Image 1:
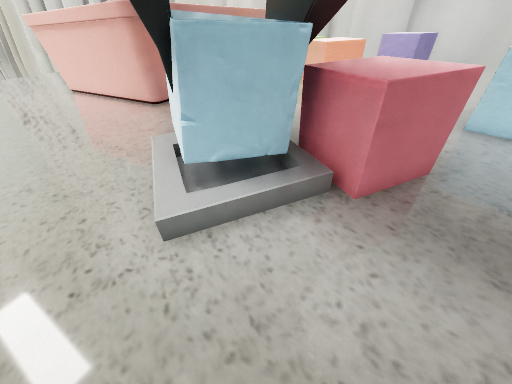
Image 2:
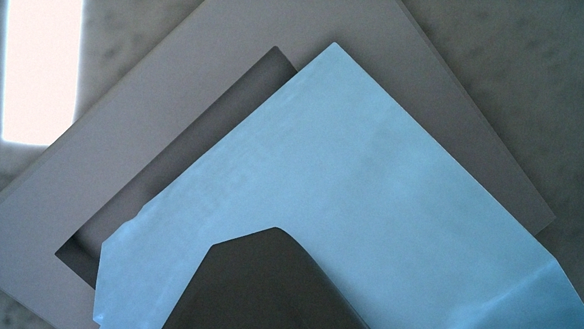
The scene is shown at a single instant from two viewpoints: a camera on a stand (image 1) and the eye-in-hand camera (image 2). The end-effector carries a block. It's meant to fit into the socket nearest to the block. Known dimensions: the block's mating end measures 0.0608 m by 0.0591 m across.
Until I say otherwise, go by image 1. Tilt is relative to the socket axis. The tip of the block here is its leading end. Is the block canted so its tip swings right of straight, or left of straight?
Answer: Left

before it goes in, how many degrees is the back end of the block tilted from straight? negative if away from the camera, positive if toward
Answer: +2°

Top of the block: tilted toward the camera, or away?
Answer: Toward

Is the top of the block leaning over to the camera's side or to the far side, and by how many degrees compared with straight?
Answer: To the camera's side, 2 degrees.

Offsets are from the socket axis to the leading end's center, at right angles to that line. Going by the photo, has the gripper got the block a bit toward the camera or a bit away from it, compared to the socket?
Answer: A bit away from the camera, 10.1 mm.

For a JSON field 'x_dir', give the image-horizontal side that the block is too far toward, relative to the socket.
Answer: left

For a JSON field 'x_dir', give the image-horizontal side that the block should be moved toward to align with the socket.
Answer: right

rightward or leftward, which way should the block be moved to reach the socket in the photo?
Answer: rightward
